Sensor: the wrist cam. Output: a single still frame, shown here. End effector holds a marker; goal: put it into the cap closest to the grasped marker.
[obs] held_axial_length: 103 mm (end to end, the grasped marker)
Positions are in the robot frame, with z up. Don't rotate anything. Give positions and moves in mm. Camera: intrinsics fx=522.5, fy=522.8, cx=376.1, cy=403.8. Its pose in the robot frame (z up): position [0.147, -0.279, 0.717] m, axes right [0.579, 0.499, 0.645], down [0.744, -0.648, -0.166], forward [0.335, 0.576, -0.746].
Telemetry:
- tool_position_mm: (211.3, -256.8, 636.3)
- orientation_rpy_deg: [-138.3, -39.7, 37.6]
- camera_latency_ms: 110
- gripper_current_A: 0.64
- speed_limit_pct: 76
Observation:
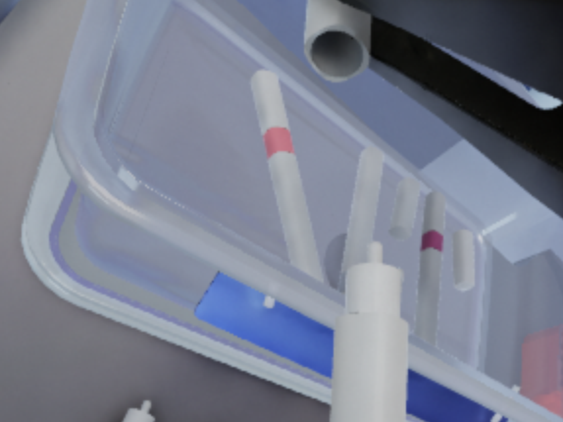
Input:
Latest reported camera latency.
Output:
110 ms

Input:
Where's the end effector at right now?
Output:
(211.3, -256.8, 636.3)
